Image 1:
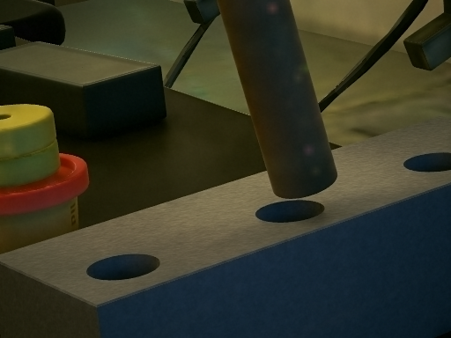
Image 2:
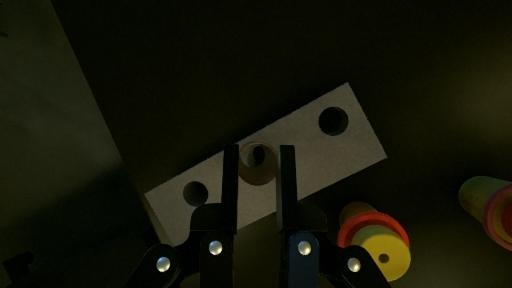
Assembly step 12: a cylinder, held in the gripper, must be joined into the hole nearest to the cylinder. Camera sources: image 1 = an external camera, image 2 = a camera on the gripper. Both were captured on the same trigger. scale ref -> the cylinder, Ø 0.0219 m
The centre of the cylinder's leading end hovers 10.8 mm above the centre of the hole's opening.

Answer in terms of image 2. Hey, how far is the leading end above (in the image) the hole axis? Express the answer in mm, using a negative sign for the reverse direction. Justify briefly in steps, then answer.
Leading end at (252, 155), hole at (260, 159)
Gap along the axis ≈ 10.8 mm
Pushed straight in, it lands at (254, 152)
Its miss has a component of 6.5 px toward the top of the picture
Scale that way ≈ 1.18 px/mm
Offset = 6.5 / 1.18 = 5.5 mm
So: +5.5
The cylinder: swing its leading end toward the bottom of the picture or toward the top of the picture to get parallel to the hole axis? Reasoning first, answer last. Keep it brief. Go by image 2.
Leading end at (252, 155)
50 mm back along its center line: (255, 159)
If it were straight, that would be at (240, 168)
The difference has a component of 8.9 px toward the top of the picture
At about 1.58 px/mm, that's 8.9 / 1.58 = 5.6 mm
Its tail end leans asin(5.6 / 50) = 6° that way, so its leading end points toward the bottom of the picture
So: Up
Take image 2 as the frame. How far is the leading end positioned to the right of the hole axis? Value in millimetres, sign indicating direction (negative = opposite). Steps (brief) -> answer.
Leading end at (252, 155), hole at (260, 159)
Gap along the axis ≈ 10.8 mm
Pushed straight in, it lands at (254, 152)
Its miss has a component of 6.3 px to the left
Scale that way ≈ 1.18 px/mm
Offset = 6.3 / 1.18 = 5.3 mm
So: -5.3
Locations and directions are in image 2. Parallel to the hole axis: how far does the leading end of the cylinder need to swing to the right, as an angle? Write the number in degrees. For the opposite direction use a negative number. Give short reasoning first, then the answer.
Leading end at (252, 155)
50 mm back along its center line: (255, 159)
If it were straight, that would be at (240, 168)
The difference has a component of 14.4 px to the right
At about 1.59 px/mm, that's 14.4 / 1.59 = 9.1 mm
Its tail end leans asin(9.1 / 50) = 10° that way, so its leading end points to the left
So: +10
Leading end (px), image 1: (305, 182)
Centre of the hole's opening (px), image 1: (289, 211)
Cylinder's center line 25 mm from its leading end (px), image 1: (285, 115)
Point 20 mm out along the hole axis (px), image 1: (284, 153)
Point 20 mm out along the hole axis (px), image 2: (257, 164)
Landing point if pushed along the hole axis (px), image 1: (308, 213)
